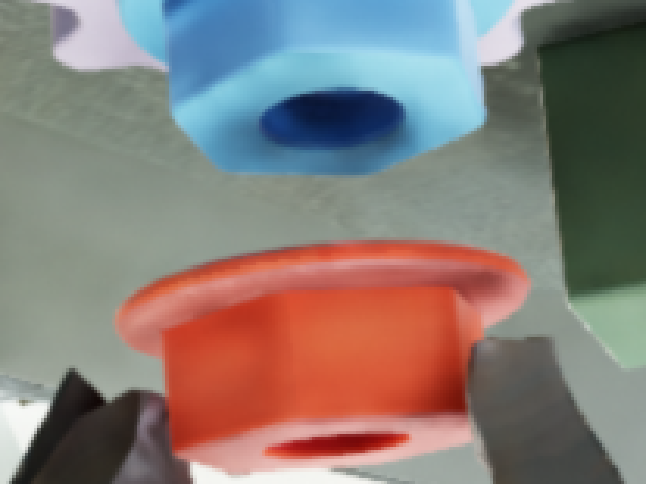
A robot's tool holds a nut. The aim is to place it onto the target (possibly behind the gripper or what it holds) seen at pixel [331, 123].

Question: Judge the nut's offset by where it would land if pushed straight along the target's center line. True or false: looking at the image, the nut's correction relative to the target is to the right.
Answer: True
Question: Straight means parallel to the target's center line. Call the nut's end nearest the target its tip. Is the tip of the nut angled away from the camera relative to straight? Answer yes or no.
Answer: no
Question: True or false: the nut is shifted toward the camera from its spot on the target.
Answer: False
